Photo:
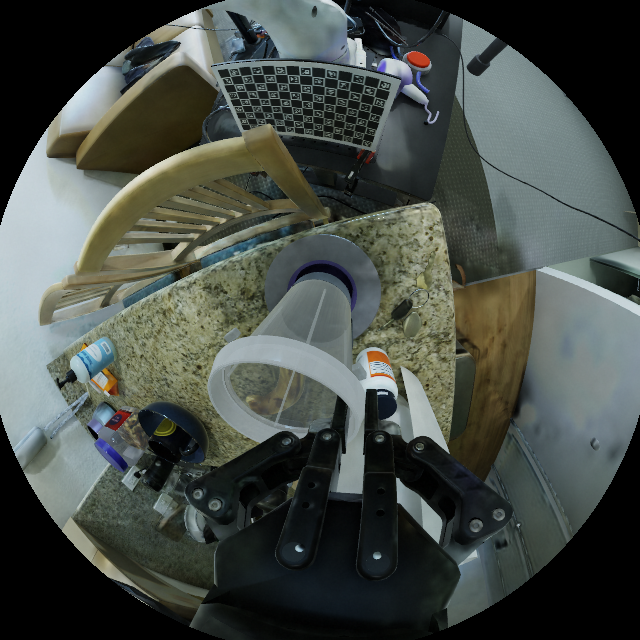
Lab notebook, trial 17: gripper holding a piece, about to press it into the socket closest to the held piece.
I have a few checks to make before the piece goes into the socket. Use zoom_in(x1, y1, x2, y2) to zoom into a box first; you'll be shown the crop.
zoom_in(220, 220, 450, 450)
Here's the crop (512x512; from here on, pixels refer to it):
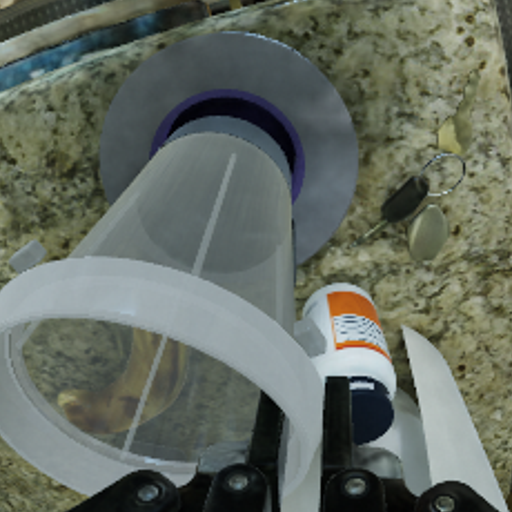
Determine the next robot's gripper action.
Swing the piece's rear end 10° closer to the camera, pivoting on its leading end. Shift the piece 4.4 mm closer to the camera. Then guide it straight in.
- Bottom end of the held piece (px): (222, 179)
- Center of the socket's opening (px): (226, 167)
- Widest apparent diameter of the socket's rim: 141 px
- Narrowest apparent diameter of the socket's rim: 134 px
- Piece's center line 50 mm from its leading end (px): (204, 231)
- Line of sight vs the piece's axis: 28°
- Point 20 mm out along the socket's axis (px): (222, 178)
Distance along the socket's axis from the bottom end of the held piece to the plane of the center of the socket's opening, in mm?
Can't tell exactly from this far: roughly 0 to 14 mm. A closer look would settle it.
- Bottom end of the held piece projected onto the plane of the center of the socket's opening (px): (224, 174)
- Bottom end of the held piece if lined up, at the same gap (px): (224, 171)
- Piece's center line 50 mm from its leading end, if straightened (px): (211, 214)
